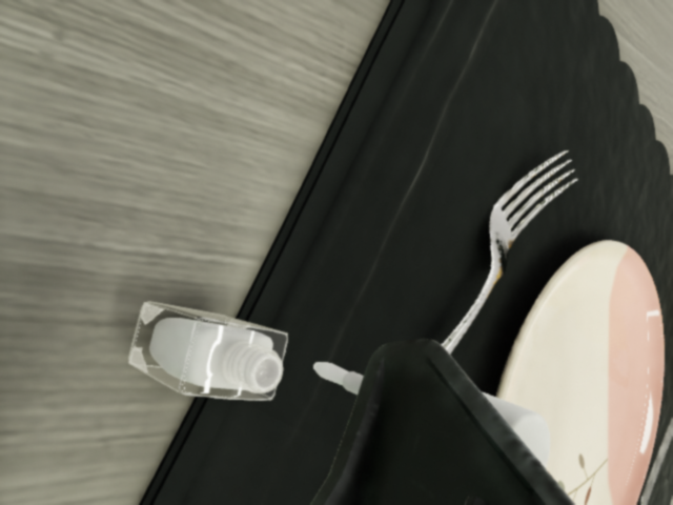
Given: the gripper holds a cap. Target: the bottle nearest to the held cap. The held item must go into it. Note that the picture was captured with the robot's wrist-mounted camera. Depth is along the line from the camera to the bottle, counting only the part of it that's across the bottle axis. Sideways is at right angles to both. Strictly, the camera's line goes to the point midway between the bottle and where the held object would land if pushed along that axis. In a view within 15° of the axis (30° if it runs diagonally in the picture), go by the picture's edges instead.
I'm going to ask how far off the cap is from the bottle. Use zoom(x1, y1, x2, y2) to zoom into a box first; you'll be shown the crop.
zoom(240, 250, 420, 430)
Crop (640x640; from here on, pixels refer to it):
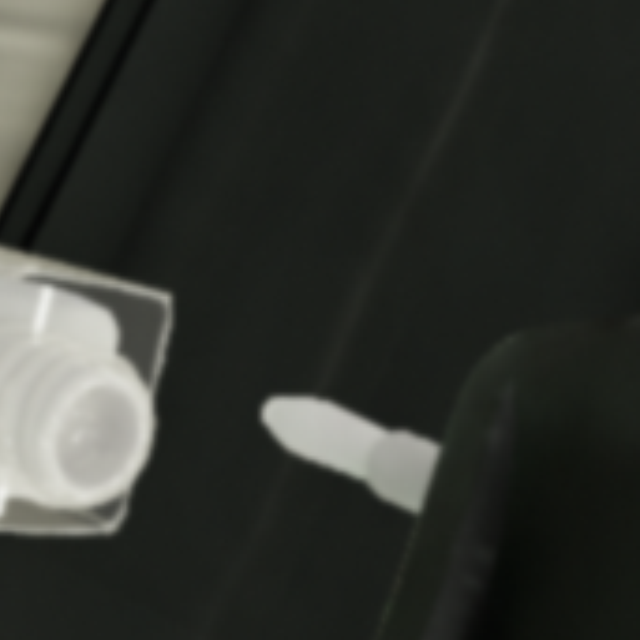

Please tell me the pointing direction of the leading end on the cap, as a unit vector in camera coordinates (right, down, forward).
[-0.62, -0.13, 0.77]

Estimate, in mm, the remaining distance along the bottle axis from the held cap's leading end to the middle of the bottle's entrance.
16 mm

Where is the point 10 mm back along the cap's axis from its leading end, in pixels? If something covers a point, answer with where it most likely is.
[371, 454]

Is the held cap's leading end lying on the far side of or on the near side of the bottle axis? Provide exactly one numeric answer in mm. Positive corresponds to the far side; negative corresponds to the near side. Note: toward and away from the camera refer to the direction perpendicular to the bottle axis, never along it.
0

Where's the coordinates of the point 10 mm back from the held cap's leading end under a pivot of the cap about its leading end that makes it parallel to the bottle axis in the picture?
[380, 448]

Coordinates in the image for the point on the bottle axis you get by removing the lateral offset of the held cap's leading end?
[244, 494]

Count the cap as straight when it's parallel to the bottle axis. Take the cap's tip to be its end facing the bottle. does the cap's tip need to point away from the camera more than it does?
no

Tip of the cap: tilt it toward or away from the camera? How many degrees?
Toward, 3°

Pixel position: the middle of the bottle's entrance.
[99, 437]

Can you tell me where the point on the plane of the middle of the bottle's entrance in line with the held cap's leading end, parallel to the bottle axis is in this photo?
[130, 360]

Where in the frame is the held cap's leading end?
[276, 411]

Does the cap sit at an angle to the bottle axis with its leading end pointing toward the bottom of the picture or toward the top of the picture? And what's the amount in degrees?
3° up

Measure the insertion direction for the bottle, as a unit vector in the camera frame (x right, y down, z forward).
[-0.68, -0.10, 0.72]
